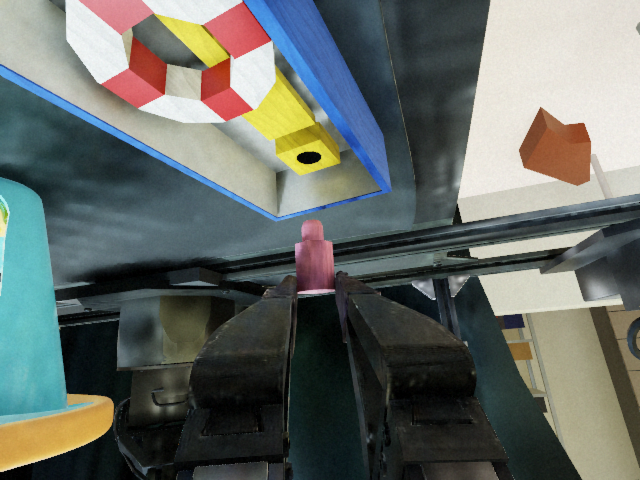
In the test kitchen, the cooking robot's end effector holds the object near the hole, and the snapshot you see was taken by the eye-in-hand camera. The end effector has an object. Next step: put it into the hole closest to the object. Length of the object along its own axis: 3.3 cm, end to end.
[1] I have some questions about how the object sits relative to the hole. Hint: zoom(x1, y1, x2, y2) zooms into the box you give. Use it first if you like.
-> zoom(240, 130, 430, 320)
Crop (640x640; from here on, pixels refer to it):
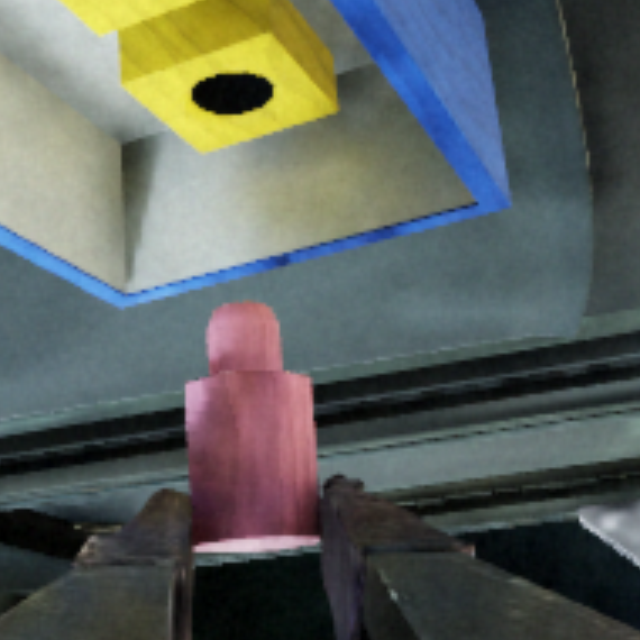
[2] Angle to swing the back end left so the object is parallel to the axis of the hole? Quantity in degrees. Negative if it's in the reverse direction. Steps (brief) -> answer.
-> Leading end at [241, 309]
30 mm back along its center line: [255, 522]
If it were straight, that would be at [257, 520]
The difference has a component of 1.8 px left
At about 7.5 px/mm, that's 1.8 / 7.5 = 0.2 mm
Its back end leans asin(0.2 / 30) = 0° that way
Final answer: 0
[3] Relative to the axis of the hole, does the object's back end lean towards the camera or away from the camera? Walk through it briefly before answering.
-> If it were straight, the object would be seen about 69° from end-on
It's seen about 73° from end-on
Its back end leans 73 - 69 = 4° away from the camera, so its leading end points towards the camera
Final answer: Away
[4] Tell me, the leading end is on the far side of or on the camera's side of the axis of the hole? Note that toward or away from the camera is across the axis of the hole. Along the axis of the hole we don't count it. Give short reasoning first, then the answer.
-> Leading end at [241, 309], hole at [233, 99]
Gap along the axis ≈ 24.4 mm
Pushed straight in, it lands at [230, 154]
Its miss has a component of 54.9 px away from the camera
Scale that way ≈ 3.62 px/mm
Offset = 54.9 / 3.62 = 15.2 mm
Final answer: Far side
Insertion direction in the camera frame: [-0.08, -0.95, 0.30]
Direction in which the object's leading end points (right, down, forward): [-0.07, -0.97, 0.25]
